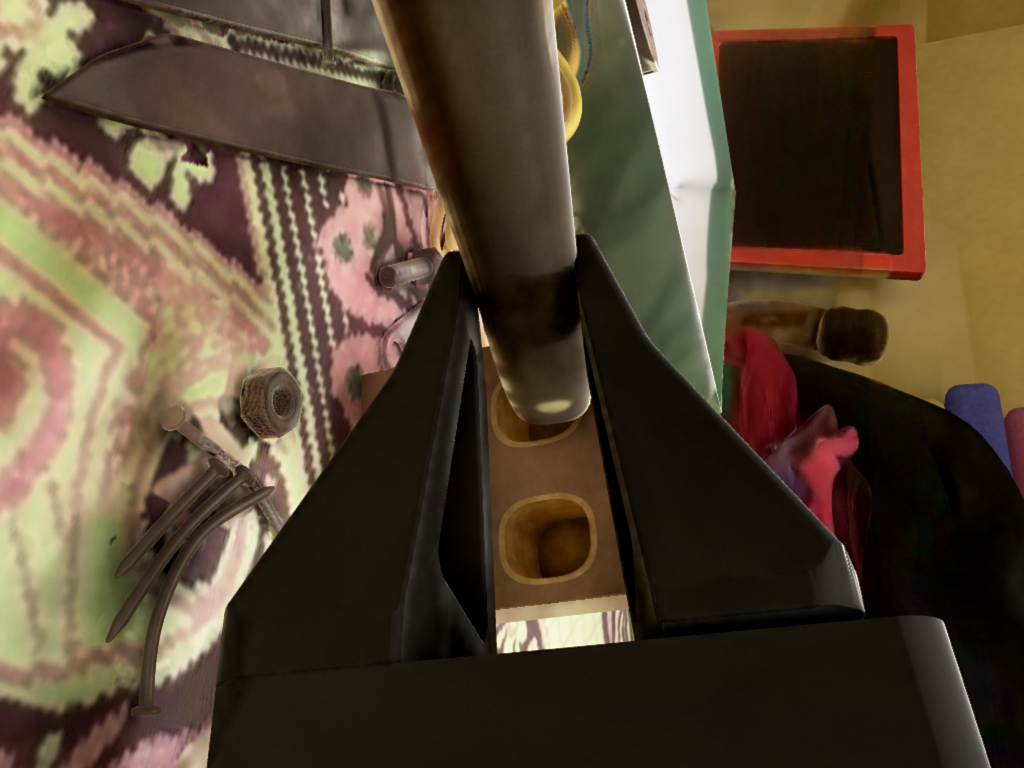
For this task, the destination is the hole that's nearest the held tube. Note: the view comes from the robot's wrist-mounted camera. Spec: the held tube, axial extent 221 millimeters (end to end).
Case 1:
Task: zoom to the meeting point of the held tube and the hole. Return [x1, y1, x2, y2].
[270, 180, 630, 540]
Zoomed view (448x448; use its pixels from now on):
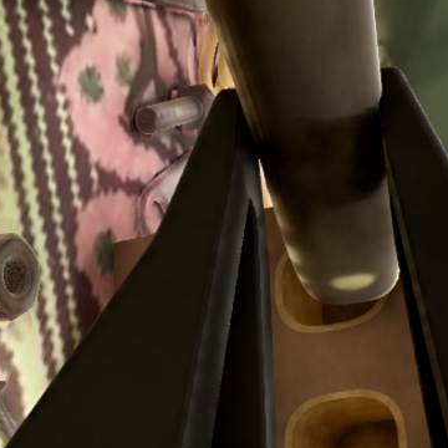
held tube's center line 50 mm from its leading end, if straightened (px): x=235, y=161
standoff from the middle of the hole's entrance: 2.9 mm
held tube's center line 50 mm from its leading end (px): x=323, y=148
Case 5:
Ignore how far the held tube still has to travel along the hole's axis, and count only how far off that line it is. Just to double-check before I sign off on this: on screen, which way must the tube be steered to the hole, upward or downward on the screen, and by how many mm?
Downward, 1.2 mm
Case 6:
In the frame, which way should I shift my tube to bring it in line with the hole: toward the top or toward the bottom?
bottom
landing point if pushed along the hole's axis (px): x=354, y=271
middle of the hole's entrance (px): x=330, y=280
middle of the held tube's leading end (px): x=349, y=266
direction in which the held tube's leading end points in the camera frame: [0.12, 0.35, 0.93]
